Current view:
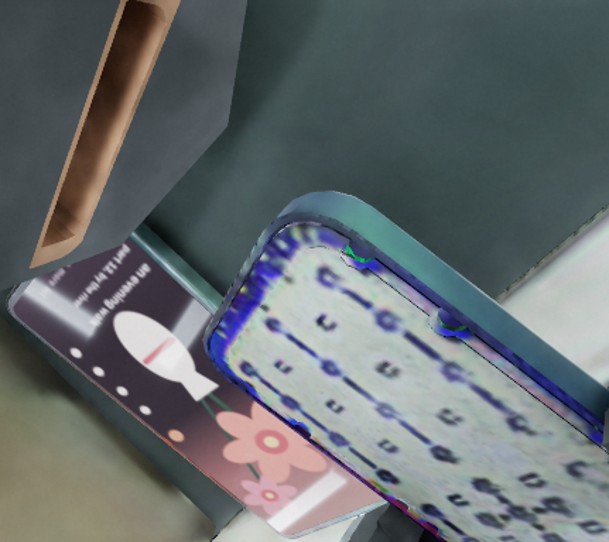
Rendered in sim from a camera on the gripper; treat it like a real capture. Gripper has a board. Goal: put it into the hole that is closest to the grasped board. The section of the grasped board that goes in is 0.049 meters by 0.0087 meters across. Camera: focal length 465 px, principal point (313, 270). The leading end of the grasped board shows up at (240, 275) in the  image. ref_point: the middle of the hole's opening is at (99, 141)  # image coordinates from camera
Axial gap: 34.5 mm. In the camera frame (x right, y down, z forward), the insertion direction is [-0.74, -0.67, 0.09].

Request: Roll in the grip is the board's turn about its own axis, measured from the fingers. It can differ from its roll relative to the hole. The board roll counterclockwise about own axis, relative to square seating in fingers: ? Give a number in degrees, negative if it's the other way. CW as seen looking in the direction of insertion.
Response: 8.8
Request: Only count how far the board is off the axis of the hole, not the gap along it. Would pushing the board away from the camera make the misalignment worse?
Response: No
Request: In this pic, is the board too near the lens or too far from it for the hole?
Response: Too near
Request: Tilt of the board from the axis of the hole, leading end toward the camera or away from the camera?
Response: toward
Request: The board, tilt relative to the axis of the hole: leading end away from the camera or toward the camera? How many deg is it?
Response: 5.4° toward
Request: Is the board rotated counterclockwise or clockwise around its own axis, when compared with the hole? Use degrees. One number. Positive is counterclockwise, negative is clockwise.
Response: 15.3
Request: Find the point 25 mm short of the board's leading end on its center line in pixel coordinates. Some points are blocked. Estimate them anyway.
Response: (364, 367)
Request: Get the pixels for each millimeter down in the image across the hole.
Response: 5.8
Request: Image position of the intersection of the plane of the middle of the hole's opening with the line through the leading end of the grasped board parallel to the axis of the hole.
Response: (92, 137)
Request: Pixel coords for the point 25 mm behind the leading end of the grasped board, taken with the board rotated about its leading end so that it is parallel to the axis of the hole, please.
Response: (356, 382)
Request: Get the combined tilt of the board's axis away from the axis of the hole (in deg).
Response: 8.0
